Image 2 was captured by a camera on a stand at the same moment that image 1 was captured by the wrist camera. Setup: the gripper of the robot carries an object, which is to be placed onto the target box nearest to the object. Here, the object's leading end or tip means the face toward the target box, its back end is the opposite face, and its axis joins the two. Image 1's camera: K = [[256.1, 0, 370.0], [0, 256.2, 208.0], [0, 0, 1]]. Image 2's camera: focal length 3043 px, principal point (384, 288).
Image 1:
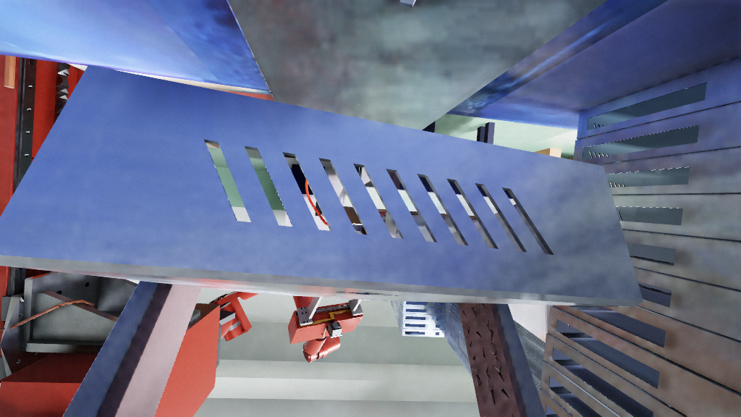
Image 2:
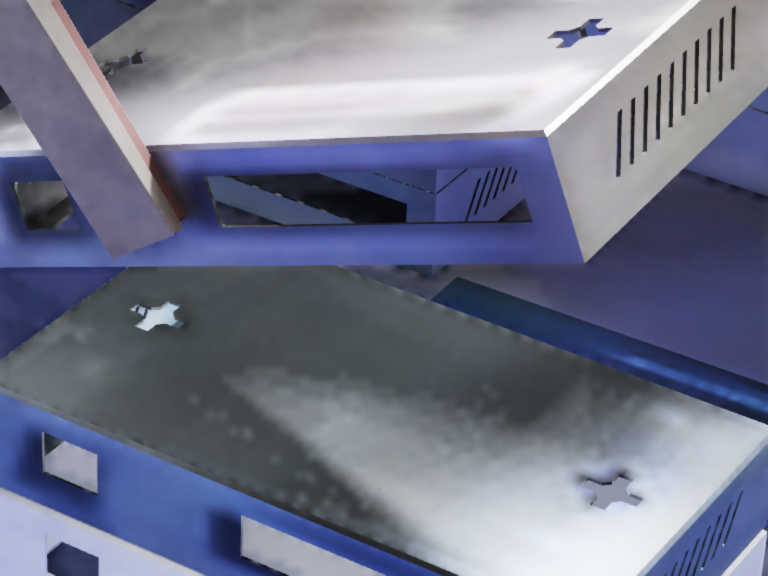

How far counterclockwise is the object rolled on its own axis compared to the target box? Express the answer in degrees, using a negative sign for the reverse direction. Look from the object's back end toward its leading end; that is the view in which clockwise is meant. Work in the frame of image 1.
-1
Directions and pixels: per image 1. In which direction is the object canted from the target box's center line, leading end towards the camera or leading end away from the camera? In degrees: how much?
21 degrees away
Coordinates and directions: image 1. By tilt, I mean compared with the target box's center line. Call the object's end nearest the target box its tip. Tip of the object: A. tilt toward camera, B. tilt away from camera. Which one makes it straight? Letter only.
A
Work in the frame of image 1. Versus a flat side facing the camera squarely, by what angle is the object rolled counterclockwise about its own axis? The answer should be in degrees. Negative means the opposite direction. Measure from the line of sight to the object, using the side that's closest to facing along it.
-6
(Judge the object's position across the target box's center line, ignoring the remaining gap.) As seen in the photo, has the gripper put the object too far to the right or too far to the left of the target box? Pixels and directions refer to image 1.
It has put it too far to the left.
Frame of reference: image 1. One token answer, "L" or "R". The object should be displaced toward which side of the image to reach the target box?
R
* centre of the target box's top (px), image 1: (366, 93)
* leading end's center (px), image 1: (341, 233)
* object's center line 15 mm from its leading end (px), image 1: (338, 265)
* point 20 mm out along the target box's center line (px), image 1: (362, 136)
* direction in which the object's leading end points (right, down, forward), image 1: [0.05, -0.94, 0.34]
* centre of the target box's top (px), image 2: (374, 402)
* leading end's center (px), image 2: (374, 166)
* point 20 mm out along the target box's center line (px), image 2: (378, 329)
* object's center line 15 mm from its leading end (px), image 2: (354, 104)
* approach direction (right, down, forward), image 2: [-0.04, 0.85, 0.53]
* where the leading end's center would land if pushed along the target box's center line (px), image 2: (363, 416)
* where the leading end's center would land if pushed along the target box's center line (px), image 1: (351, 91)
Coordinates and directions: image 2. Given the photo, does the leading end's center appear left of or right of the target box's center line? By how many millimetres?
3 mm left
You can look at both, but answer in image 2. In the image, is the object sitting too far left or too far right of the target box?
Left
